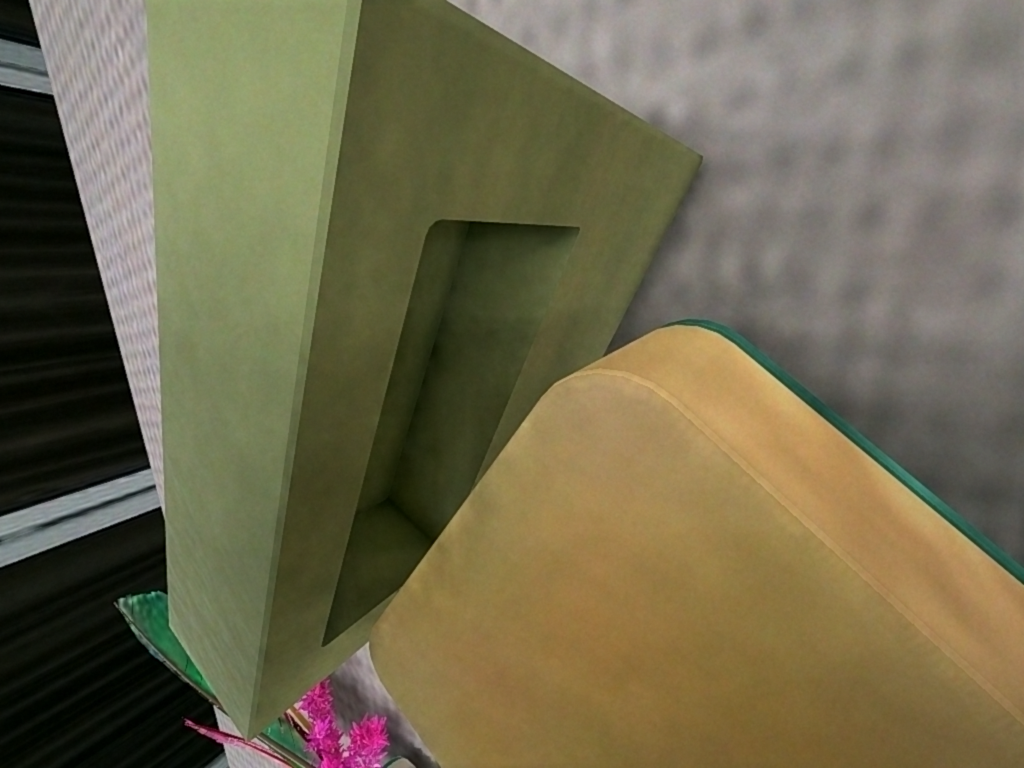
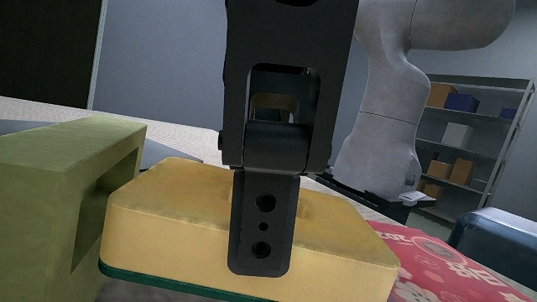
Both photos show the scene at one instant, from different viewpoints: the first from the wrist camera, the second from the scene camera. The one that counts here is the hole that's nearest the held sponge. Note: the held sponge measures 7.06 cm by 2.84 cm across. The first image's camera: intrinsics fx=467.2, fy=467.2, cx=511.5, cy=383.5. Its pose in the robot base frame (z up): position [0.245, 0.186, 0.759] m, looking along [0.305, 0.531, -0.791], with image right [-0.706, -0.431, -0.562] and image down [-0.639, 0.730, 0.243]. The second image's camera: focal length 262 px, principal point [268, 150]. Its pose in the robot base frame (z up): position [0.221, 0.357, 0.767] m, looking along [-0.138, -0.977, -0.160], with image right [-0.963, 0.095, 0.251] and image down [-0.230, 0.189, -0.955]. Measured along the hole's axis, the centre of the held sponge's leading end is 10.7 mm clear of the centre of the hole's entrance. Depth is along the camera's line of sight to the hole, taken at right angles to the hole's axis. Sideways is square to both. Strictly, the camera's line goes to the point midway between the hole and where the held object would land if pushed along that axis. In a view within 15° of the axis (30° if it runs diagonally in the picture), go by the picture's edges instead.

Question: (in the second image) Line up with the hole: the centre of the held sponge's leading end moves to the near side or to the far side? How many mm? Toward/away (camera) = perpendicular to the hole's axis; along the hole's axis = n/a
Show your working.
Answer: The second image: leading end at [138, 198], hole at [113, 193]
The first image: leading end at [497, 493], hole at [440, 455]
Let g be the gap along the axis, d the offset away from the second image's camera, and s the offset downward in the second image
s ≈ 0.7 mm
In the second image it looks 10.6 mm out along the axis: 0.98 g + 0.22 d = 10.6
In the first image it looks -1.1 mm across the axis (down is positive): -0.94 d - 0.35 s = -1.1
Solving: g = 10.6 mm, d = 0.9 mm
Answer: 0.9 mm to the near side

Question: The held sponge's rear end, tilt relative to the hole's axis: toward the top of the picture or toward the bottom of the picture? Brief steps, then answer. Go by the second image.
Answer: Leading end at [138, 198]
50 mm back along its center line: [242, 222]
If it were straight, that would be at [241, 213]
The difference has a component of 8.5 px toward the bottom of the picture
At about 2.05 px/mm, that's 8.5 / 2.05 = 4.1 mm
Its rear end leans asin(4.1 / 50) = 5° that way, so its leading end points toward the top of the picture
Answer: down

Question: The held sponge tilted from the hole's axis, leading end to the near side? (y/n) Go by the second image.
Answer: no

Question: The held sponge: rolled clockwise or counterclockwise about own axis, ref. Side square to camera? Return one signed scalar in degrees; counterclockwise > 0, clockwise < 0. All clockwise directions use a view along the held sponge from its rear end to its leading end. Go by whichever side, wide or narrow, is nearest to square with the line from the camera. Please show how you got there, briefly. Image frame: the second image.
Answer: Across its leading end, its midline runs from [134, 225] to [143, 170]
Square to the camera, that would run from [127, 229] to [149, 169]
So it's rolled about 27° counterclockwise
Answer: 27

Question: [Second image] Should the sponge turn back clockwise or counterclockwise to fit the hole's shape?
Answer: clockwise

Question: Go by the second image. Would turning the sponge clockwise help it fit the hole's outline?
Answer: Yes.

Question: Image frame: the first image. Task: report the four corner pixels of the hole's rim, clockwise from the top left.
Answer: [430, 218], [581, 226], [445, 552], [319, 650]

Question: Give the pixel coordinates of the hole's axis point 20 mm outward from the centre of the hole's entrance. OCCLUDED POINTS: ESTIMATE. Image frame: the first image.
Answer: [542, 541]

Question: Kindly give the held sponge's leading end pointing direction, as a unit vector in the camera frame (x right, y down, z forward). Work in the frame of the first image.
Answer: [-0.68, -0.68, 0.27]

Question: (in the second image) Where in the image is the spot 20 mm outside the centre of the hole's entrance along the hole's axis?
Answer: [159, 199]

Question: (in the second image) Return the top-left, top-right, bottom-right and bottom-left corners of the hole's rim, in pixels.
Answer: [82, 190], [139, 145], [130, 194], [69, 275]

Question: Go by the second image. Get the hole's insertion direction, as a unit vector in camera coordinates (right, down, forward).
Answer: [-0.94, -0.20, -0.27]

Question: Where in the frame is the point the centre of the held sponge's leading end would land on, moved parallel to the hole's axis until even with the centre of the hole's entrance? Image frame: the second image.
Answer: [113, 194]

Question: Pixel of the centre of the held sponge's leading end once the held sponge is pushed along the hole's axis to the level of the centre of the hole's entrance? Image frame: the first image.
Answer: [446, 449]

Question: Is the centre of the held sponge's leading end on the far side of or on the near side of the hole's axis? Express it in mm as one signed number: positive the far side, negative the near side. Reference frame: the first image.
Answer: 0.3
